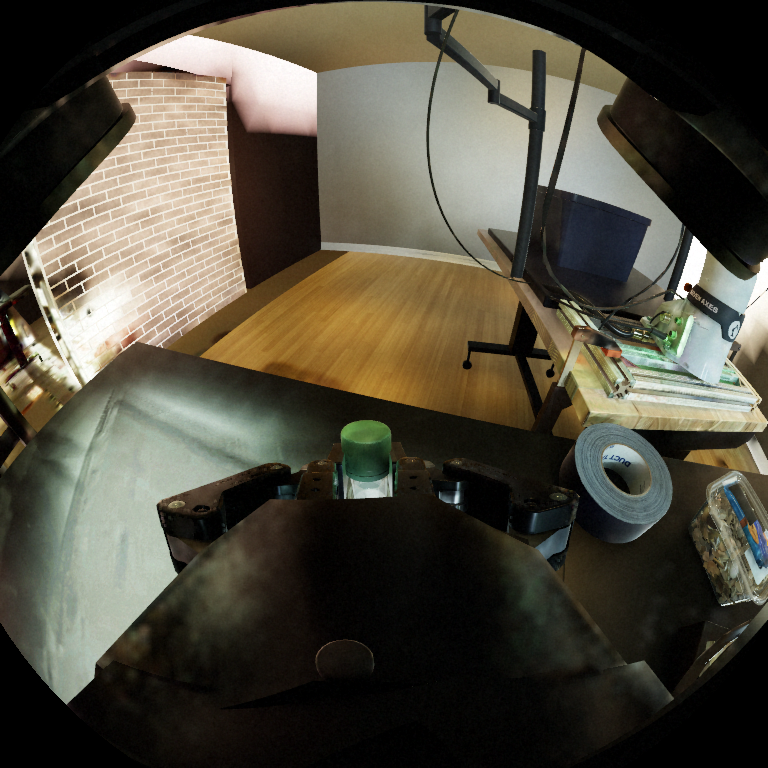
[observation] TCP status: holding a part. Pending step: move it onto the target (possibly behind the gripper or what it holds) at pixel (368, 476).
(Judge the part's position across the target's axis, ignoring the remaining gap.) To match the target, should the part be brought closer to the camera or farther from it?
Closer

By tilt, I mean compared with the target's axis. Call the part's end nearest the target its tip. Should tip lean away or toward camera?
away

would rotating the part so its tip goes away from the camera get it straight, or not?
yes
